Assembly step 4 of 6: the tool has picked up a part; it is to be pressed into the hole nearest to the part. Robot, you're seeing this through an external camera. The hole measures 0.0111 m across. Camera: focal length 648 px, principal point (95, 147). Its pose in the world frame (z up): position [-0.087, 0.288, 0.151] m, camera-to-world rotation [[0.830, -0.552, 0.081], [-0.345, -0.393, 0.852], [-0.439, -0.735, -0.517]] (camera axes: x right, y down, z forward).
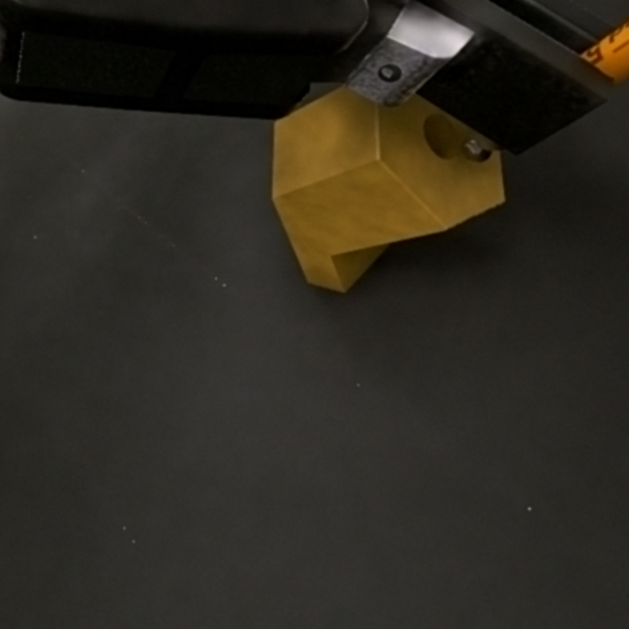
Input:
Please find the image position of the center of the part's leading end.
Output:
(469, 152)
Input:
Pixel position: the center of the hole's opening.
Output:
(441, 136)
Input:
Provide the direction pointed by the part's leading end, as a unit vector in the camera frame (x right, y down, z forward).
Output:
[-0.21, 0.46, 0.86]
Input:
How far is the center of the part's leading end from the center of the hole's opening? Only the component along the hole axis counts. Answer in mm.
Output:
2.5 mm
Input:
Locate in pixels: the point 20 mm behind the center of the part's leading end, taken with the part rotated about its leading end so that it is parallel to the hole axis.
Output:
(560, 122)
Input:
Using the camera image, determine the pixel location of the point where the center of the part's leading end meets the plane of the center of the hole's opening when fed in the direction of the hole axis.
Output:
(459, 155)
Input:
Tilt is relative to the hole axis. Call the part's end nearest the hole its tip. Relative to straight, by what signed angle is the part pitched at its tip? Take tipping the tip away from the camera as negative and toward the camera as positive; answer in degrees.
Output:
-7°
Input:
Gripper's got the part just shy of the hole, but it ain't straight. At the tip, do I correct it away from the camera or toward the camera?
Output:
Toward
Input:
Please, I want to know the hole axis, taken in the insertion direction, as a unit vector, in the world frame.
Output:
[-0.42, 0.76, -0.50]
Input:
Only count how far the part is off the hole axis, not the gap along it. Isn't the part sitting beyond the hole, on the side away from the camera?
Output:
Yes
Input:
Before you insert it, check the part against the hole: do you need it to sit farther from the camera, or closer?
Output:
Closer
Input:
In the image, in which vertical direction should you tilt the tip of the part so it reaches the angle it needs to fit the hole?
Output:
Up
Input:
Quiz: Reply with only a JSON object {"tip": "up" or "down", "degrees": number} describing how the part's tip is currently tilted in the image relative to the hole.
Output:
{"tip": "down", "degrees": 12}
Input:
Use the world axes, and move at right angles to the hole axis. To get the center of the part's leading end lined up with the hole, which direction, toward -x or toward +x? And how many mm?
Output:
1.2 mm -x
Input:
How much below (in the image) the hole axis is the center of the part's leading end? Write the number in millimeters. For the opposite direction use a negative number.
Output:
5.5
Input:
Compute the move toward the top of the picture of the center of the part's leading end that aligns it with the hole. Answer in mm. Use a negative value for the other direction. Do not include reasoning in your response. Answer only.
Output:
5.5
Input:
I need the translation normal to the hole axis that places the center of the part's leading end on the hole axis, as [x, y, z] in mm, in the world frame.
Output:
[-1.2, 2.9, 5.4]
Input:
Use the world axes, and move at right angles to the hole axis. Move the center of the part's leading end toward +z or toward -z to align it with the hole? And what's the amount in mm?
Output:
5.4 mm +z
